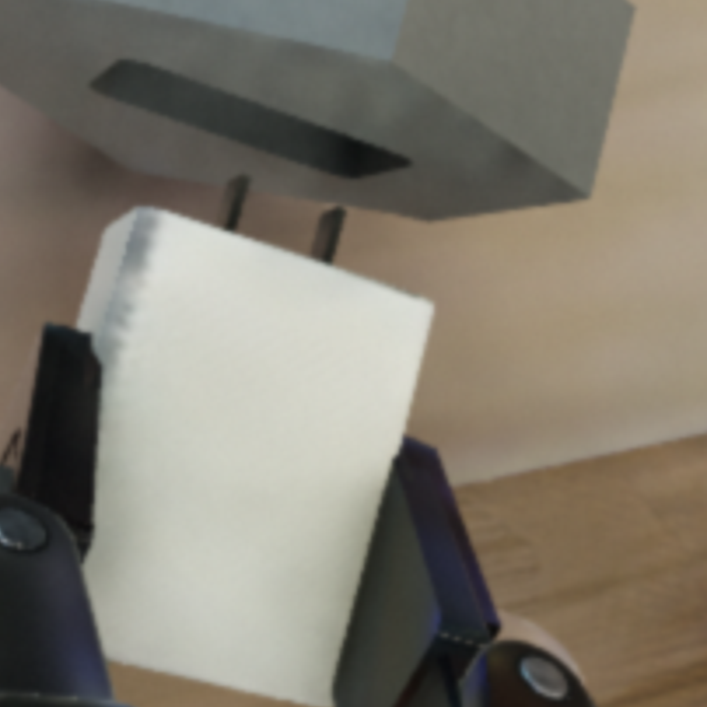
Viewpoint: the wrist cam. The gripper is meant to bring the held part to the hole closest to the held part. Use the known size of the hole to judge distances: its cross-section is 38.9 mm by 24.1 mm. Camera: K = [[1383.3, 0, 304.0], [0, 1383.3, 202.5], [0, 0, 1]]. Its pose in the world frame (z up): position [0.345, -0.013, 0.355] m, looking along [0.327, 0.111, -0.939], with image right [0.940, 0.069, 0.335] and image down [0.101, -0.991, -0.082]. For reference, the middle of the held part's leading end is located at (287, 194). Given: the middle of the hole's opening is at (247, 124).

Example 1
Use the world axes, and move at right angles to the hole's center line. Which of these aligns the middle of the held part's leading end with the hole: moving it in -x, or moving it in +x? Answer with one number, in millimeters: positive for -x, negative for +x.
+5.9

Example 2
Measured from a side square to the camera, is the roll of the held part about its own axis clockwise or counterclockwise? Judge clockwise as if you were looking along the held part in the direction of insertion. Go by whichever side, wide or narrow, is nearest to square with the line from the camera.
clockwise

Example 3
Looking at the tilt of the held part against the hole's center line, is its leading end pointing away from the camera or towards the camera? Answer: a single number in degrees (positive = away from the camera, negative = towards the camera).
+3

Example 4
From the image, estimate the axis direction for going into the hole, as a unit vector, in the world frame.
[0.21, 0.98, 0.00]

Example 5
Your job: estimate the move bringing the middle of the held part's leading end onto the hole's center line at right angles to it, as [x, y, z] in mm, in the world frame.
[-5.9, 1.2, -4.6]

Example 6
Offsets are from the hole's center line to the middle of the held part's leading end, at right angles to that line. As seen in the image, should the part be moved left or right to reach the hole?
Left

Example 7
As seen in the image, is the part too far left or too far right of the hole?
Too far right

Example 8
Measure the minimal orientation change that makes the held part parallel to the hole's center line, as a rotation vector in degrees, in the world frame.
[3, -1, 1]
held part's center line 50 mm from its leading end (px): (176, 603)

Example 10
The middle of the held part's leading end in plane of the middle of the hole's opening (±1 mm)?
no
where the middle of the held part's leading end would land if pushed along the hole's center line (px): (303, 134)
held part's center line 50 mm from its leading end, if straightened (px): (174, 600)
